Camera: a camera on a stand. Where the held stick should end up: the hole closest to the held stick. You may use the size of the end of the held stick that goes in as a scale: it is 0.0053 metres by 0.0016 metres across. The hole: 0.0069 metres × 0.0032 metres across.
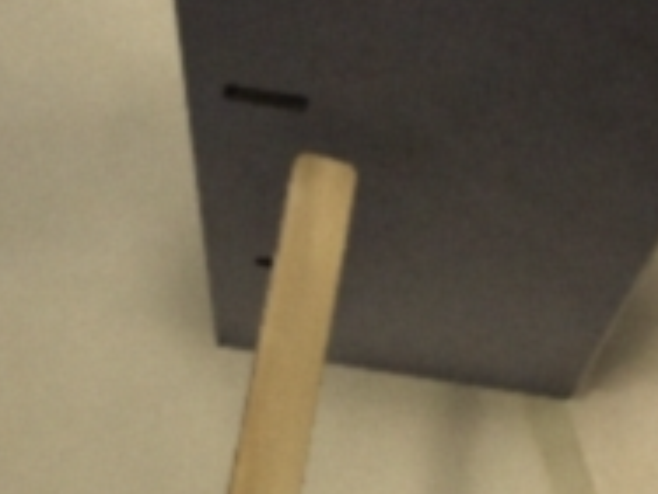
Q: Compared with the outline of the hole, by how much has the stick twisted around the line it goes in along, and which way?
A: Clockwise, 14°.
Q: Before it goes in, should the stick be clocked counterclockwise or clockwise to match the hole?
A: counterclockwise
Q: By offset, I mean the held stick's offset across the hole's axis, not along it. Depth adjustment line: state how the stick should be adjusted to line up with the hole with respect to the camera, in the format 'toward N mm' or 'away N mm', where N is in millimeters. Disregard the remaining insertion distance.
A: toward 1.2 mm
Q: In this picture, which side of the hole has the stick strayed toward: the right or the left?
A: It has strayed toward the right.
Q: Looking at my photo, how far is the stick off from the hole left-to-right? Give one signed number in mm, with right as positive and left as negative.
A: +5.7 mm
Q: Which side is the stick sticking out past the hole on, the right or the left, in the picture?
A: right
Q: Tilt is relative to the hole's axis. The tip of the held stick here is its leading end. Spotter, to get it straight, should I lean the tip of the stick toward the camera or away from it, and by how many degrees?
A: Toward the camera, 4°
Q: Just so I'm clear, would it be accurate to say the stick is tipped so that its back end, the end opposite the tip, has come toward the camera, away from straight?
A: Yes
